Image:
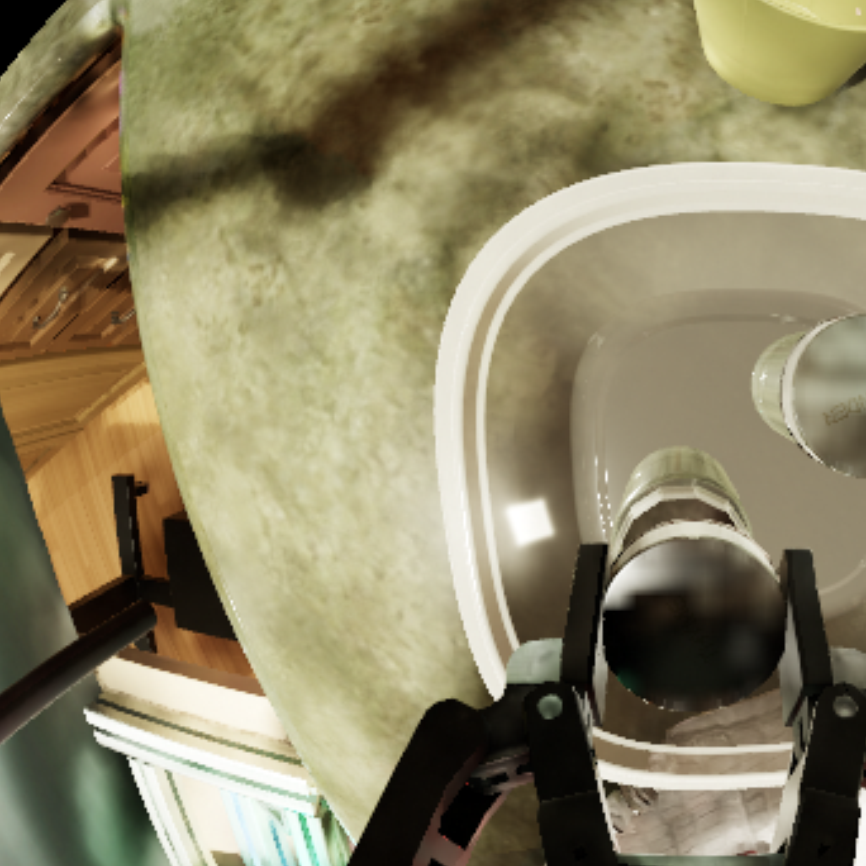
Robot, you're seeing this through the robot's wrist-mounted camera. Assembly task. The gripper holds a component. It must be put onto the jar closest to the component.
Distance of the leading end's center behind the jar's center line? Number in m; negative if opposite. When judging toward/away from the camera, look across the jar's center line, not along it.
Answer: +0.0066

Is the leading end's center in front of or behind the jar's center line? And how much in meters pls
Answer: 0.0066 m behind

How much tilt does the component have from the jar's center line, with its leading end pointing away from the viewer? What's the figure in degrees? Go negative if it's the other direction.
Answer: +2

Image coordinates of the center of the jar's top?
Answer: [683, 561]

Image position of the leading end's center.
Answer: [692, 607]

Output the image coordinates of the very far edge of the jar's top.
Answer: [688, 626]

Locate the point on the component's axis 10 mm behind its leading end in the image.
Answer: [693, 622]

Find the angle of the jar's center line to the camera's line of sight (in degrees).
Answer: 18

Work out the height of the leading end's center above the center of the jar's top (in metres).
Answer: 0.0167

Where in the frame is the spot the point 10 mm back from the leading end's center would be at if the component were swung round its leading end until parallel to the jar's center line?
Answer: [694, 624]

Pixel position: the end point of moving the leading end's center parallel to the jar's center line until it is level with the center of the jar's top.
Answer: [690, 584]

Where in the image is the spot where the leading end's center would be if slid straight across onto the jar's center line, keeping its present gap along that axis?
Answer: [684, 582]
